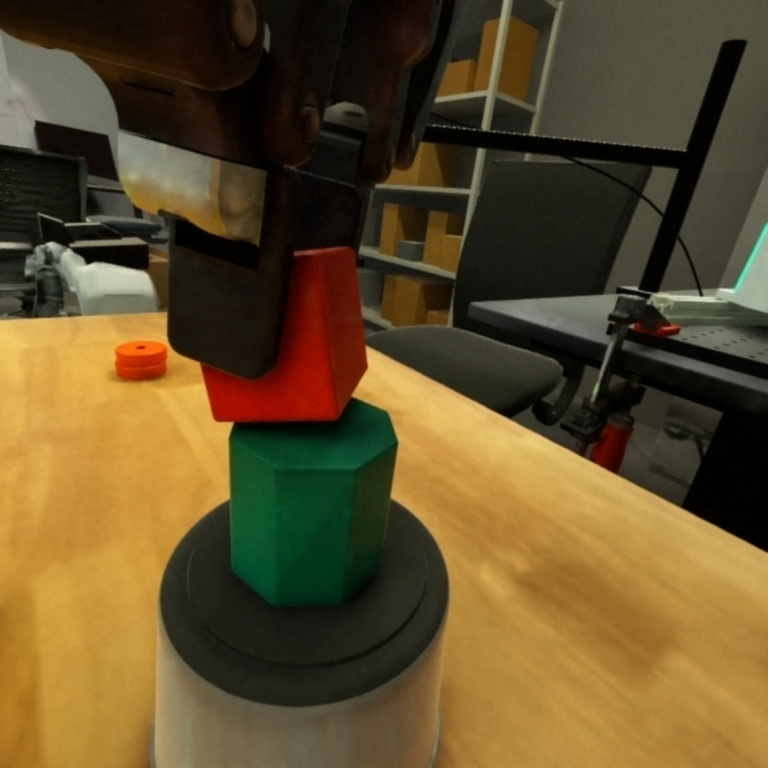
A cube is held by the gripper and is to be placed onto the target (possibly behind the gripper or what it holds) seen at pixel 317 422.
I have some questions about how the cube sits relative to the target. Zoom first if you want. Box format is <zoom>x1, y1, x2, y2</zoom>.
<zoom>110, 260, 420, 570</zoom>
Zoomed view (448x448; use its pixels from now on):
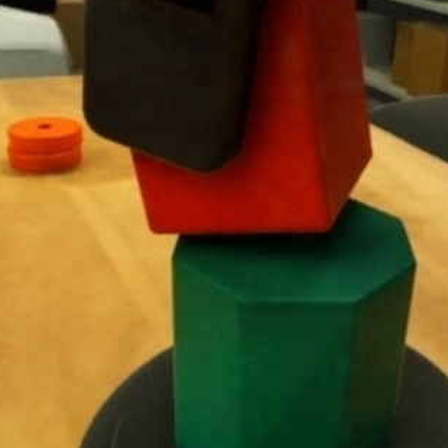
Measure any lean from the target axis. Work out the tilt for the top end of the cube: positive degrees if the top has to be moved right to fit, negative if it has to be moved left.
+11°
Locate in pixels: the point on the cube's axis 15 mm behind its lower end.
(259, 107)
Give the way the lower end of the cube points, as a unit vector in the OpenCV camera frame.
[0.09, 0.94, 0.33]
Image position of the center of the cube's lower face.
(274, 193)
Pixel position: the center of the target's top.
(299, 235)
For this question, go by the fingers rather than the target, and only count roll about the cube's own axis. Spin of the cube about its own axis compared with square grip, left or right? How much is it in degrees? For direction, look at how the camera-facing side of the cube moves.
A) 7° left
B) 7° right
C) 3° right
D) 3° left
B
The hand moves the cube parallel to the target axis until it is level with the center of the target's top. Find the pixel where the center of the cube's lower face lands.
(273, 215)
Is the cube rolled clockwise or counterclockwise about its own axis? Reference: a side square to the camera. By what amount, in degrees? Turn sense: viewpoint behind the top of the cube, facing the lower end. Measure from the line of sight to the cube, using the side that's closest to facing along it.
Clockwise, 23°
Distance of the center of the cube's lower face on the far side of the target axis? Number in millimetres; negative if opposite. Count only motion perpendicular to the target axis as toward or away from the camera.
7.0
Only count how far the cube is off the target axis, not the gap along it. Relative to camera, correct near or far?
Near
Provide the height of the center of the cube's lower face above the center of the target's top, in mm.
4.0 mm
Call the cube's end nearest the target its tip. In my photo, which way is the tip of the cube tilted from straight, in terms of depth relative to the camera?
Toward the camera
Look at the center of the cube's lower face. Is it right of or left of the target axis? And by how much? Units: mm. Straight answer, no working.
Left, 4.4 mm
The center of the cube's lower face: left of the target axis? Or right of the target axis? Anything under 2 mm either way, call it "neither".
Left
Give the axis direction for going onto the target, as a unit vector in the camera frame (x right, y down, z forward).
[-0.11, 0.92, 0.38]
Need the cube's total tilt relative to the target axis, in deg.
12°
